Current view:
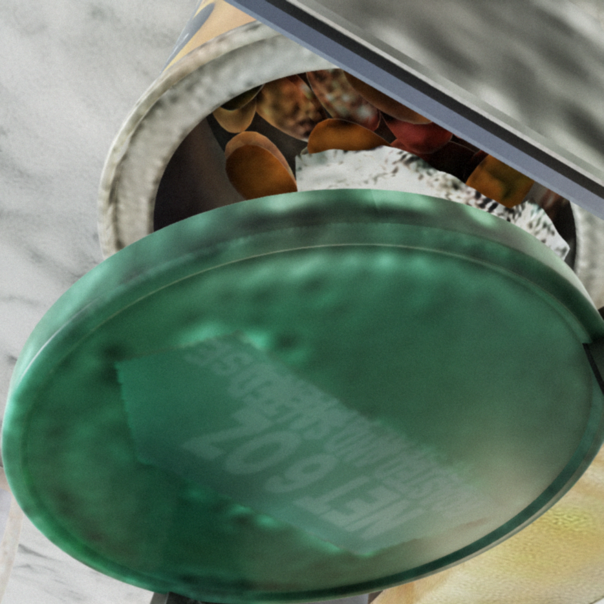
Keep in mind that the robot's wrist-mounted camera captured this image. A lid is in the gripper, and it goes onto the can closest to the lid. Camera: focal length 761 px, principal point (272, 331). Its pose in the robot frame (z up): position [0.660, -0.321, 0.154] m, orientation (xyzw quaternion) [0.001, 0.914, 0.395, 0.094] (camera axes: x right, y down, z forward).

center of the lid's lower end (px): (310, 430)
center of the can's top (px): (351, 277)
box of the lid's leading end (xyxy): [9, 187, 600, 571]
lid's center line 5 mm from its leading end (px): (314, 457)
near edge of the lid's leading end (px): (342, 186)
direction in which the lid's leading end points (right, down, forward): [-0.10, -0.71, 0.70]
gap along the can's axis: 23.1 mm
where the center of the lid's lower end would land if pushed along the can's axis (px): (329, 321)
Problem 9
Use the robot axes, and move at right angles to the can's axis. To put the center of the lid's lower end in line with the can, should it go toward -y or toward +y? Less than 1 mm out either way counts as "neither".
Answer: -y
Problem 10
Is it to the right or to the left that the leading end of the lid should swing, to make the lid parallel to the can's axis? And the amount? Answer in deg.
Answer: 15 degrees right
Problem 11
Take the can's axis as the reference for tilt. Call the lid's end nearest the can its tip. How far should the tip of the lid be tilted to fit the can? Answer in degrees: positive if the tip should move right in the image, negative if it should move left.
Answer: +15°
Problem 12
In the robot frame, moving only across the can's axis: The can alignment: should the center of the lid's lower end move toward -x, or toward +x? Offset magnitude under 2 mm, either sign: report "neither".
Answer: -x
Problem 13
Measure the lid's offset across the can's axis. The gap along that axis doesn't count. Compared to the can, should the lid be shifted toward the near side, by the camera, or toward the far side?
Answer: Toward the near side, 11.1 mm.
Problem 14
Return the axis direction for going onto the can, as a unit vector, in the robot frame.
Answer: [0.00, 0.00, -1.00]
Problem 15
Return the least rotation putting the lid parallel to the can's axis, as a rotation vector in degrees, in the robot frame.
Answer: [-1, 16, 0]
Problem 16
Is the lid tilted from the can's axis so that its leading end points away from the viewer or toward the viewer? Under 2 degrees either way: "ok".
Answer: away
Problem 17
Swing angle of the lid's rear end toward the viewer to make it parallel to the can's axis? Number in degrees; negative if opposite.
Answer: -3
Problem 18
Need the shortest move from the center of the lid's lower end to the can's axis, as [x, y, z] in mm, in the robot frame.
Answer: [-3.8, -10.7, 0.0]
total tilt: 16 degrees
